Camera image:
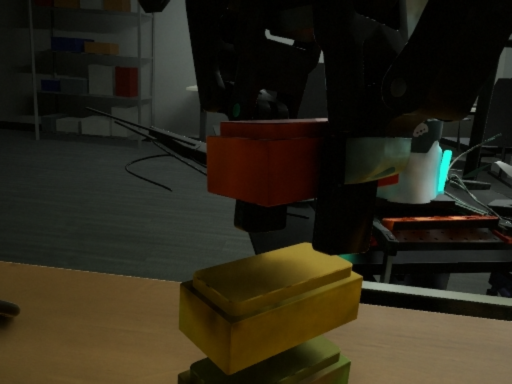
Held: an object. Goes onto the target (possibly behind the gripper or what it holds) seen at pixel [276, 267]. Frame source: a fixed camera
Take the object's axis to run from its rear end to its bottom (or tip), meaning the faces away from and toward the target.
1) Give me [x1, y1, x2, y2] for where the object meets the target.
[110, 50, 420, 360]
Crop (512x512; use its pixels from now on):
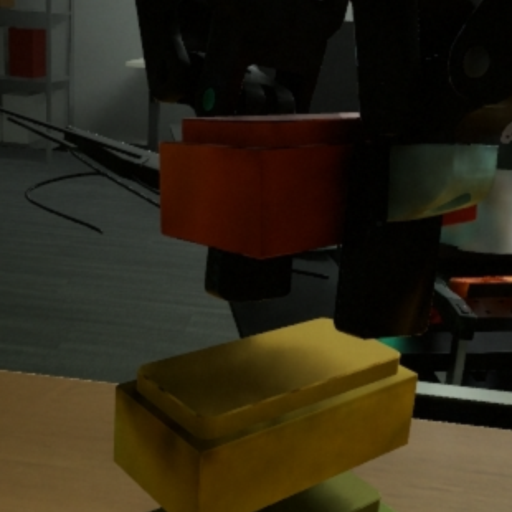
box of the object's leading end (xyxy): [159, 205, 477, 259]
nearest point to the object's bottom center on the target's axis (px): (286, 226)
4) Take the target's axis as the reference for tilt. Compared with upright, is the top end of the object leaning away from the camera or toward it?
away
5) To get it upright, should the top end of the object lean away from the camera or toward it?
toward
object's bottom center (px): (325, 227)
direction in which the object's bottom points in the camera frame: [0.01, 0.98, 0.18]
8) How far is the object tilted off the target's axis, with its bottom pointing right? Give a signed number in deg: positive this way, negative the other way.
4.8
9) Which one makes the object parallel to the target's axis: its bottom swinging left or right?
left
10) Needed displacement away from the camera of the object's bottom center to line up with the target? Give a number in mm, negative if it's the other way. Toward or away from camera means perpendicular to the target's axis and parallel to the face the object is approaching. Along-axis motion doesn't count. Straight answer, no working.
-2
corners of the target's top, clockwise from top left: (129, 366), (326, 315), (407, 353), (203, 421)
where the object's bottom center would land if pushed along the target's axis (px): (312, 360)
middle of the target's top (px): (275, 359)
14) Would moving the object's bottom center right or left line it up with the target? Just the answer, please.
left
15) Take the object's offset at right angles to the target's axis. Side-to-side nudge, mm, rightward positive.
-8 mm
